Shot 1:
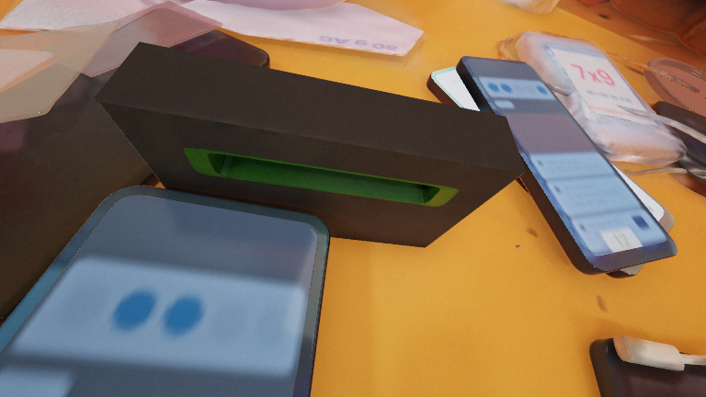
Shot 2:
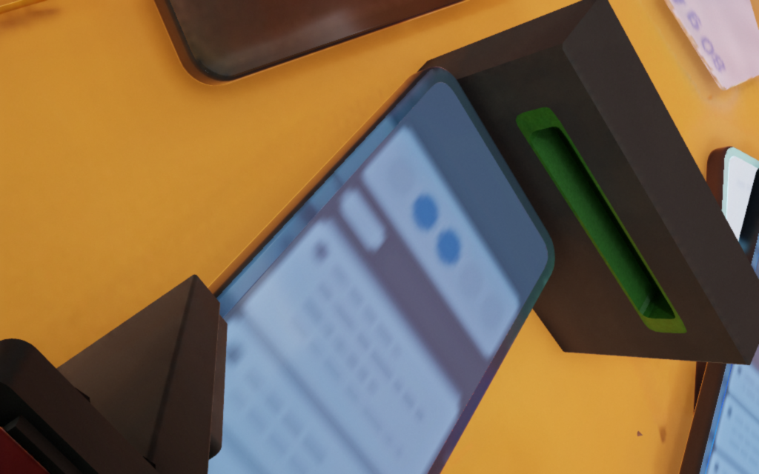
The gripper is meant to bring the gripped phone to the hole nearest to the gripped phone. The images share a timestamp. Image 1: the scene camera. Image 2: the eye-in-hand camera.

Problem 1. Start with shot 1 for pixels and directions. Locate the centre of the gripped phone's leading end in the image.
[233, 205]
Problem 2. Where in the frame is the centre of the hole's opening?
[329, 181]
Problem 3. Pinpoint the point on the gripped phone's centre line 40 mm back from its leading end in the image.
[178, 335]
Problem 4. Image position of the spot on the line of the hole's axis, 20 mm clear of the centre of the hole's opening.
[323, 241]
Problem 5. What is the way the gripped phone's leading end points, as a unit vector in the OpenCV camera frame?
[0.06, -0.79, 0.61]
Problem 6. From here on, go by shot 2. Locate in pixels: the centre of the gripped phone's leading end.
[494, 163]
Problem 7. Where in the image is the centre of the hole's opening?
[604, 230]
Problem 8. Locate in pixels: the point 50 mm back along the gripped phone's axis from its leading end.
[406, 285]
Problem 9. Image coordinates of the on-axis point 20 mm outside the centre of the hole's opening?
[573, 281]
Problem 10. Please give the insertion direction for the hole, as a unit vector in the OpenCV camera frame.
[0.56, -0.68, 0.48]
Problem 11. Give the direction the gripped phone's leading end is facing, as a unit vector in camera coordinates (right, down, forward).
[0.50, -0.63, 0.59]
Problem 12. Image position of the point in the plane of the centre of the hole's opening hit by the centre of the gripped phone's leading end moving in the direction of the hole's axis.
[502, 153]
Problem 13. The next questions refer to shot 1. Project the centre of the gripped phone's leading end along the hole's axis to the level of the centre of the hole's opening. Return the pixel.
[237, 194]
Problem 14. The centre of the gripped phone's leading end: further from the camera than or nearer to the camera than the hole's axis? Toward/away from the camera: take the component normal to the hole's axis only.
further
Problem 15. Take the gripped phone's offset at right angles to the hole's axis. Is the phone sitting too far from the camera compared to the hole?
Yes
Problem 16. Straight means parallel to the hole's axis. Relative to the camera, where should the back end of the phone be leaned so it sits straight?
Away from the camera
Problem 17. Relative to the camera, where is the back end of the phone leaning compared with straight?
Toward the camera
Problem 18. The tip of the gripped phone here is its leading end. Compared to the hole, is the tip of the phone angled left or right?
Right.
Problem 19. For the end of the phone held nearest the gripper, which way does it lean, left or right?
left
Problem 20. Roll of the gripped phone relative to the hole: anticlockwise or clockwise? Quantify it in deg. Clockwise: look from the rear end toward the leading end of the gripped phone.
clockwise, 1 deg
